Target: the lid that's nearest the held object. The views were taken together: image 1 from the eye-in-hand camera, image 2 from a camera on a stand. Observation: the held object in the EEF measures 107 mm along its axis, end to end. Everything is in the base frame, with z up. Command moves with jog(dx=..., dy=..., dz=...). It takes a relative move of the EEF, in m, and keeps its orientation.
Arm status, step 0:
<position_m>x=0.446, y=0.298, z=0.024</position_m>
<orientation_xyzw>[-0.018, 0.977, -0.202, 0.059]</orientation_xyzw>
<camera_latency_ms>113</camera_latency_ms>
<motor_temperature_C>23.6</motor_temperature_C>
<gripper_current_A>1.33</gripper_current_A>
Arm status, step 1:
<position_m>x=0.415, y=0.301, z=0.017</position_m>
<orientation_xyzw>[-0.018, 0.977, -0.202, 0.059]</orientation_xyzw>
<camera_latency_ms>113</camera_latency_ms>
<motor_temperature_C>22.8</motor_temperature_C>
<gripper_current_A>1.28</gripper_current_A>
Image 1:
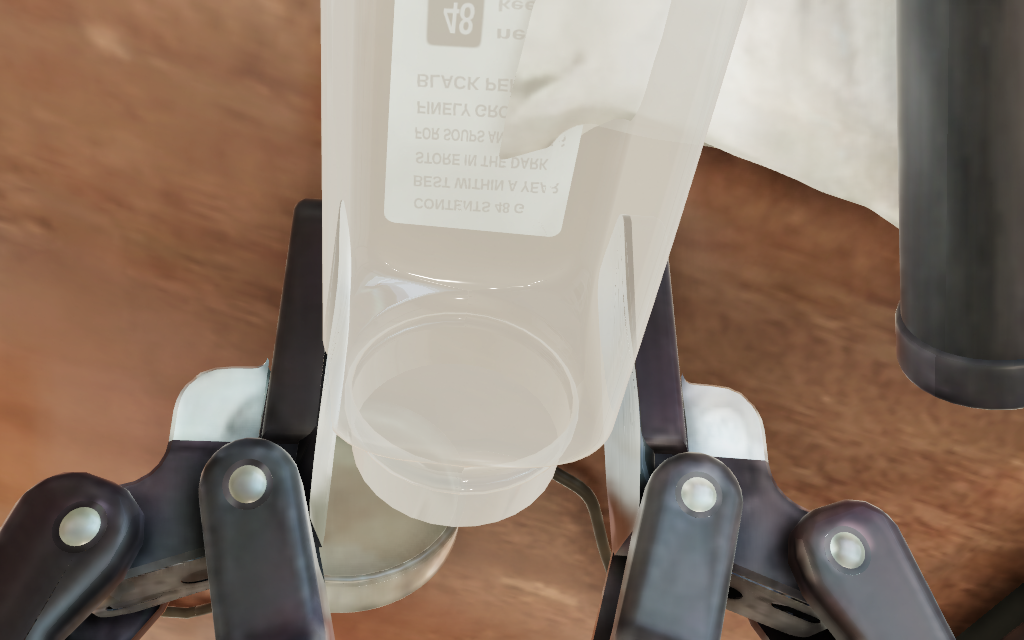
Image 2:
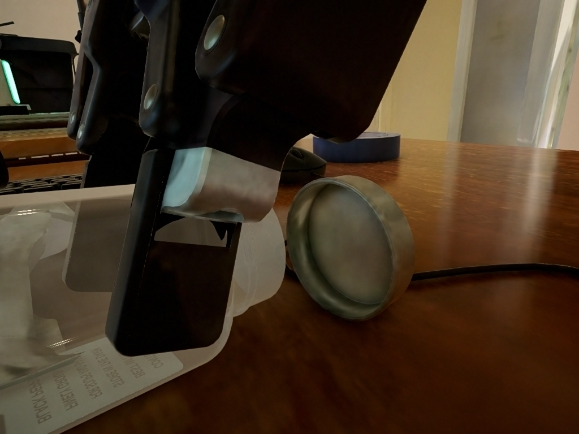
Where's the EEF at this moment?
x=0.415, y=0.301, z=0.017
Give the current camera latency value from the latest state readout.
113 ms
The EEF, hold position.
jog(dx=0.000, dy=0.000, dz=0.000)
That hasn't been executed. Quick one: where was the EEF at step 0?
x=0.446, y=0.298, z=0.024
